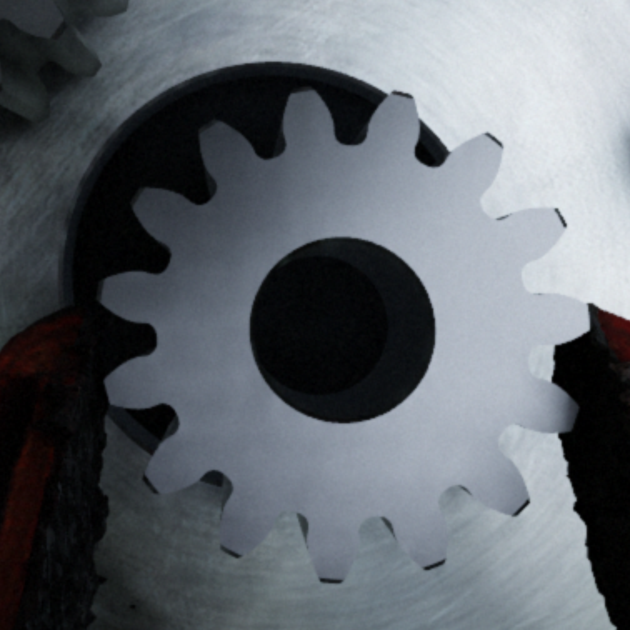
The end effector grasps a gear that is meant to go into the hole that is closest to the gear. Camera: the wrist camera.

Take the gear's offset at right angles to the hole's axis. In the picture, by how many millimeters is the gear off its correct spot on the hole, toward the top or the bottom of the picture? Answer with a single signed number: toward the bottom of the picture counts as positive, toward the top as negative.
+4.7 mm

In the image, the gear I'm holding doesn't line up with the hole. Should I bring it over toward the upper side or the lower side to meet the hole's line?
upper

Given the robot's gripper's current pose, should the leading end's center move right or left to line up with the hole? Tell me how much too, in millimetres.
left, 4.7 mm

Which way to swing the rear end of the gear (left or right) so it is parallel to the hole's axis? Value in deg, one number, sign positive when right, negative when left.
-1

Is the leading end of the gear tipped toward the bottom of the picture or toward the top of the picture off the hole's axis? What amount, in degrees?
down, 4°
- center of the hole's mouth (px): [271, 277]
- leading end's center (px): [317, 325]
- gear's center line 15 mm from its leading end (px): [330, 327]
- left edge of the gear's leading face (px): [123, 324]

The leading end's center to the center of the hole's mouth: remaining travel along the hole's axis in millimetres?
Unclear when looking along the axis: about 5 to 18 mm. A look from the side would help.
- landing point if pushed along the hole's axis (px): [311, 316]
